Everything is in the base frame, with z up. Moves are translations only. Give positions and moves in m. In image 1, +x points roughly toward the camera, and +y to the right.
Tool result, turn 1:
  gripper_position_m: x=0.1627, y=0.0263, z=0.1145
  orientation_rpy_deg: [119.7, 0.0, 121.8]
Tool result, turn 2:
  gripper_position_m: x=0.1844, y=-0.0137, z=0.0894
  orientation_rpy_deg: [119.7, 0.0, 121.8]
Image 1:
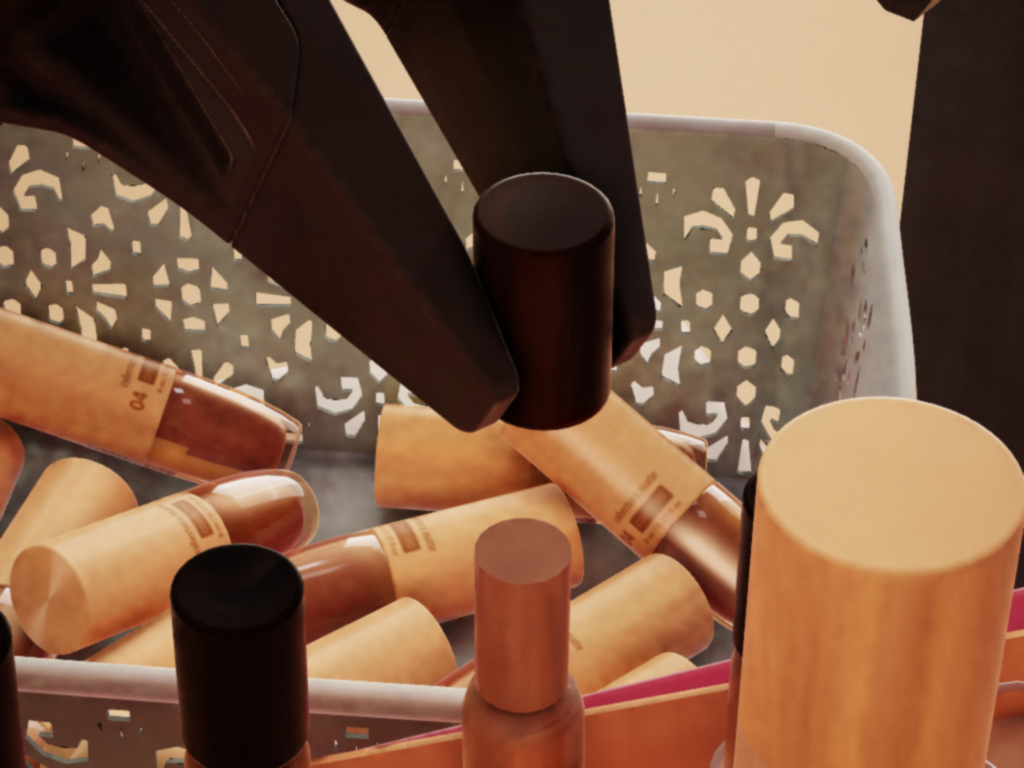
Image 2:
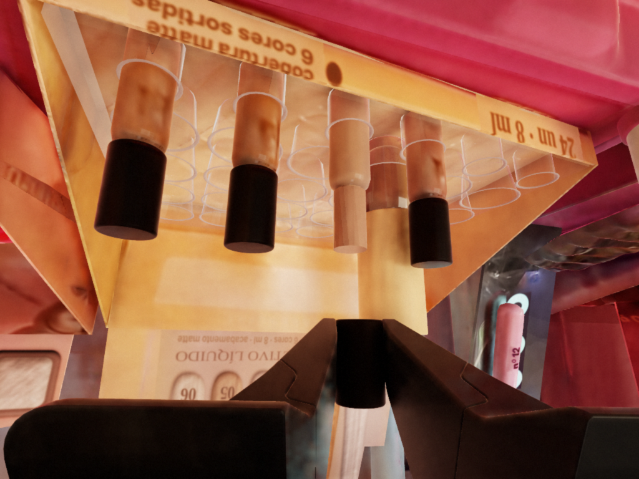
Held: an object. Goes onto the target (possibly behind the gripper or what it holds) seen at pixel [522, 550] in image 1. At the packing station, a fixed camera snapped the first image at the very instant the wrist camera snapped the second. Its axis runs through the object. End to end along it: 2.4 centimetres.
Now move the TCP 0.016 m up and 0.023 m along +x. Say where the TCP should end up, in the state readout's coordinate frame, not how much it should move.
x=0.2074, y=-0.0137, z=0.1054
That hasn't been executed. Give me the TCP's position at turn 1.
x=0.1627, y=0.0263, z=0.1145
